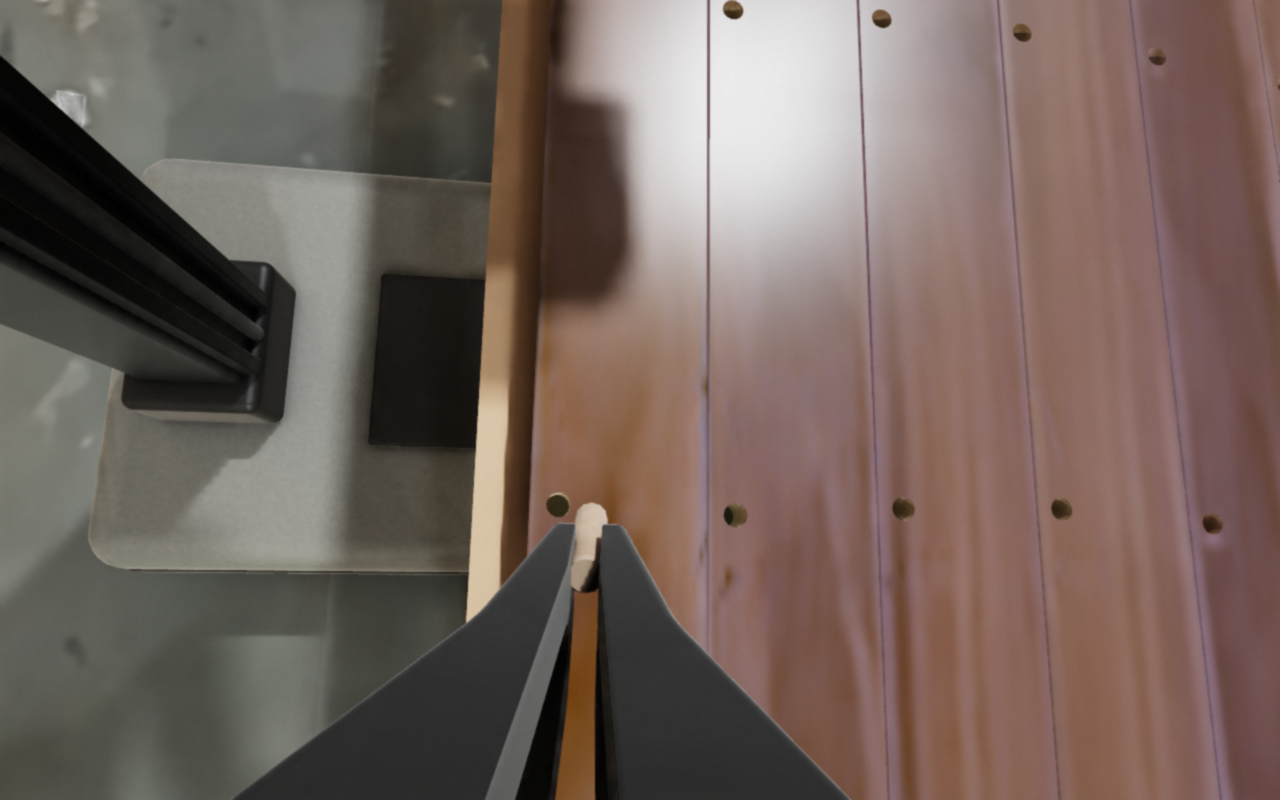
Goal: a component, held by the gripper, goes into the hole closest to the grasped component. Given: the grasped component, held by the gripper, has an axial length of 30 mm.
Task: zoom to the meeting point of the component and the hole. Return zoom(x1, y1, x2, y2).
zoom(500, 450, 630, 580)
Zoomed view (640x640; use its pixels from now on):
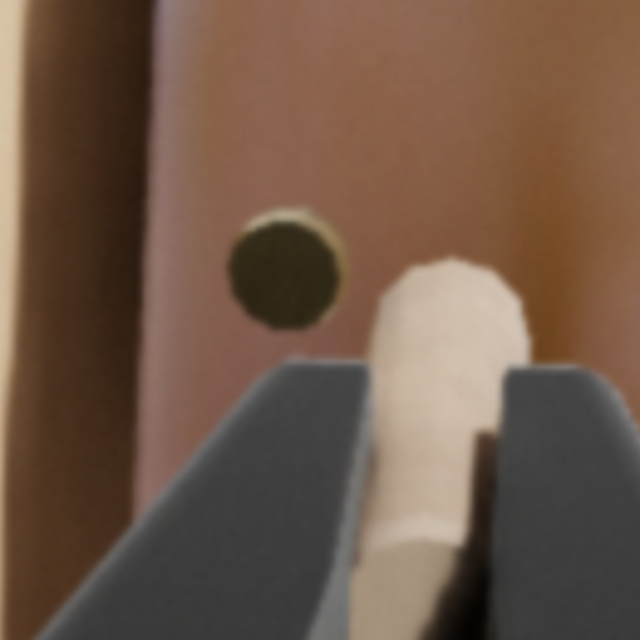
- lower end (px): (450, 331)
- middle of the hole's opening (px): (289, 268)
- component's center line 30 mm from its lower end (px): (421, 620)
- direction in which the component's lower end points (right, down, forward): [-0.04, -0.11, 0.99]

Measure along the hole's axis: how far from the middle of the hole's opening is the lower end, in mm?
Can't tell exactly from nearly end-on: probably 26 to 43 mm. A look from the side would help.
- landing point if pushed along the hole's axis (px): (398, 346)
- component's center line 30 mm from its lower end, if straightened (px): (529, 308)

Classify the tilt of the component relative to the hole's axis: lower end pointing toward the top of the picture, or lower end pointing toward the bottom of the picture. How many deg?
up, 17 deg

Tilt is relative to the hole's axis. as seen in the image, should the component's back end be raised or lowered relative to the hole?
it should be raised.

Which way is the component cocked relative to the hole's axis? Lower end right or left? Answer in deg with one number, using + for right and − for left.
5

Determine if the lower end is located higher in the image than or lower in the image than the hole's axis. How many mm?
lower, 3.4 mm

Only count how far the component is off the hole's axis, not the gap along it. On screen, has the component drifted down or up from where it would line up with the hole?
Down
